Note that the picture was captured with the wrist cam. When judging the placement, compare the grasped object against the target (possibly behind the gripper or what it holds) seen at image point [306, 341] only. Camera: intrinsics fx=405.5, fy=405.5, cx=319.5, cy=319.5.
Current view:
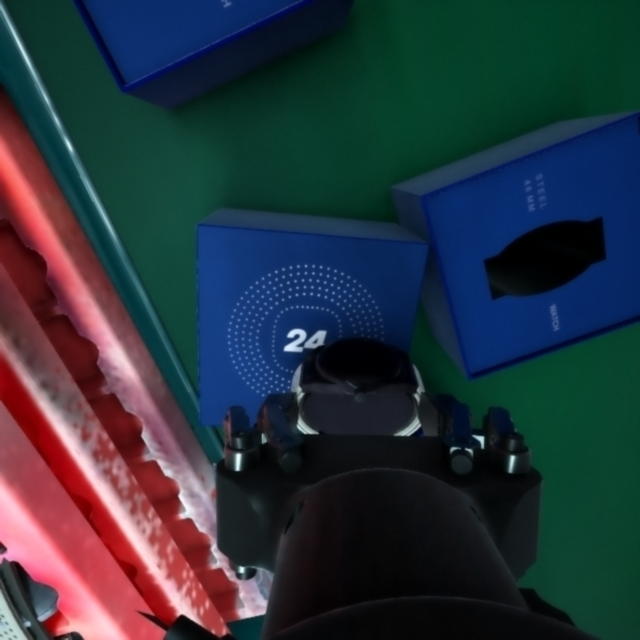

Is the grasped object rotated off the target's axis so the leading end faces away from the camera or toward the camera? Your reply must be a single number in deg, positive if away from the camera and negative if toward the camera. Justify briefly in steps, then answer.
Leading end at x=356, y=341
30 mm back along its center line: x=358, y=373
If it were straight, that would be at x=365, y=367
The difference has a component of 5.2 px away from the camera
At about 1.75 px/mm, that's 5.2 / 1.75 = 3.0 mm
Its tail end leans asin(3.0 / 30) = 6° that way, so its leading end points toward the camera
Answer: -6
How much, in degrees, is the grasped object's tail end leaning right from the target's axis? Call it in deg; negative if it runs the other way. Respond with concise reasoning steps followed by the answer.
Leading end at x=356, y=341
30 mm back along its center line: x=358, y=373
If it were straight, that would be at x=365, y=367
The difference has a component of 7.3 px left
At about 2.0 px/mm, that's 7.3 / 2.0 = 3.6 mm
Its tail end leans asin(3.6 / 30) = 7° that way, so its leading end points right
Answer: -7
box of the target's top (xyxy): [195, 223, 431, 433]
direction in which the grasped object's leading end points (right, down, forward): [0.03, -0.48, 0.88]
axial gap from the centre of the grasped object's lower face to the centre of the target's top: 9.3 mm
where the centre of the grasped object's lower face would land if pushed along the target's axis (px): x=353, y=335
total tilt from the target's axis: 9°
